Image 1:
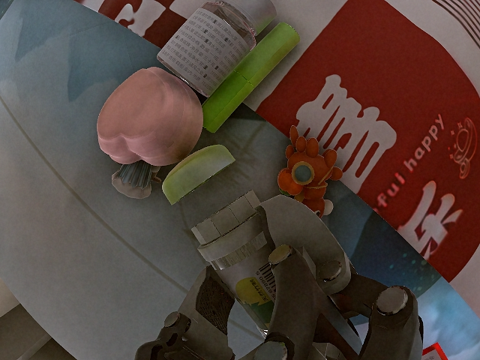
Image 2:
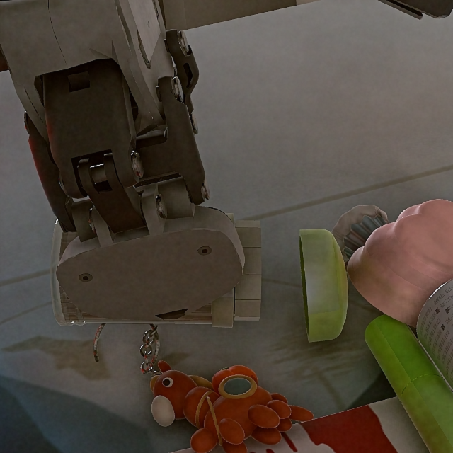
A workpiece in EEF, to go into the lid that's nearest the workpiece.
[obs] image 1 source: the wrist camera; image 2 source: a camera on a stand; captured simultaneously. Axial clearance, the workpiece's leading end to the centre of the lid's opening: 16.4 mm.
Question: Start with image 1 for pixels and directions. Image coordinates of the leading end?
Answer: (221, 209)
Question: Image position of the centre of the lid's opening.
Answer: (203, 182)
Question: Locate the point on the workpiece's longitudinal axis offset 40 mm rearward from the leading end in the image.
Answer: (264, 272)
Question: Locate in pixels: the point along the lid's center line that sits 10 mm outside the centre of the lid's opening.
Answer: (214, 197)
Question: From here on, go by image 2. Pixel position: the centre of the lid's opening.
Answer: (304, 285)
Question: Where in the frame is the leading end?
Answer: (259, 270)
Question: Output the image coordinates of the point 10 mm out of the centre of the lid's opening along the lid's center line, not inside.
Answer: (278, 287)
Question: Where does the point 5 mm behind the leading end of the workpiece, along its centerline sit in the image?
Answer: (246, 270)
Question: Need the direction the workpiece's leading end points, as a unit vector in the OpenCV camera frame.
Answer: [1.00, 0.01, 0.00]
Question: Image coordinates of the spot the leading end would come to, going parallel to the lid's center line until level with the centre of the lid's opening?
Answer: (303, 267)
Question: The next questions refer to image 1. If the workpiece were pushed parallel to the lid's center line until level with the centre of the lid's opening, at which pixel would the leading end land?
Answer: (203, 182)
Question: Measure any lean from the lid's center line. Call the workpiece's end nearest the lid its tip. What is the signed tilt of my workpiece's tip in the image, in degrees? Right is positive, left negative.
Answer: 2°
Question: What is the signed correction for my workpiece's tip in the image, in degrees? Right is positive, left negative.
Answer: -2°
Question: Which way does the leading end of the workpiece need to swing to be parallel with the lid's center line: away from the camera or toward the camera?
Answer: toward
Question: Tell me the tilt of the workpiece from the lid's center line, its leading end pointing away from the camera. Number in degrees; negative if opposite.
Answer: 5
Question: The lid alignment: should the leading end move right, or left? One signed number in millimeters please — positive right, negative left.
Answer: 0
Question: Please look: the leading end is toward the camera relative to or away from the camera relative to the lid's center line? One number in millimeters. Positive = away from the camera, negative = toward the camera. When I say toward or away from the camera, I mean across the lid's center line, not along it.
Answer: -12
